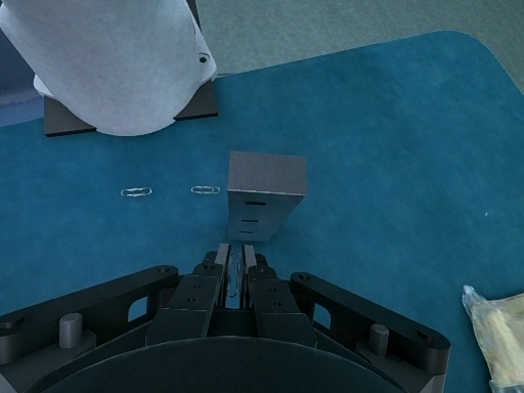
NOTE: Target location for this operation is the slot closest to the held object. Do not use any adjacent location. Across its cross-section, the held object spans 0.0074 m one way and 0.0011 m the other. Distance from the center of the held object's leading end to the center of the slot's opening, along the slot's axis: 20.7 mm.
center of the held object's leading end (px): (235, 251)
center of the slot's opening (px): (249, 220)
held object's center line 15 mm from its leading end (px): (234, 275)
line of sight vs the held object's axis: 68.8 deg
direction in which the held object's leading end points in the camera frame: [0.01, -0.84, 0.54]
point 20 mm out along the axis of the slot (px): (248, 251)
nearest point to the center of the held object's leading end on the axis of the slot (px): (248, 252)
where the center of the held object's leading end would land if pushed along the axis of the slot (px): (237, 220)

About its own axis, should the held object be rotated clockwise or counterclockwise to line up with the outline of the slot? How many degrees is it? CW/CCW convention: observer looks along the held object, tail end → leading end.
Unclear from this view: somewhere between 38.0 deg clockwise and 3.0 deg counterclockwise. I'd look again from closer, or from another side.

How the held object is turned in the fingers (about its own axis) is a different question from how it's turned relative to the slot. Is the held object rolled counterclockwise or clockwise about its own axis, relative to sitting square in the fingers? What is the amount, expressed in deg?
Unclear from this view: somewhere between 6.0 deg clockwise and 35.0 deg counterclockwise. A closer look or another angle would help.

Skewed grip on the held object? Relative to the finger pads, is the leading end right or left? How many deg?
0.1 deg left

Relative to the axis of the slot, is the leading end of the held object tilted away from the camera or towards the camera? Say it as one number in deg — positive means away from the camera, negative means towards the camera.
14.9

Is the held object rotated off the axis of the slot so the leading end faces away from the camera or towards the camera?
away

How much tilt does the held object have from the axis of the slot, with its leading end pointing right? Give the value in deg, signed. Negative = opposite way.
0.0

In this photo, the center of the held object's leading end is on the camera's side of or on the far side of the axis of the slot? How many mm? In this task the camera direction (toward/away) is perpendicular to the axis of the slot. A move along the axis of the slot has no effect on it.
Can't tell exactly from this view: somewhere between 8.0 mm to the camera's side and 5.0 mm to the far side. I'd look again from closer, or from another side.
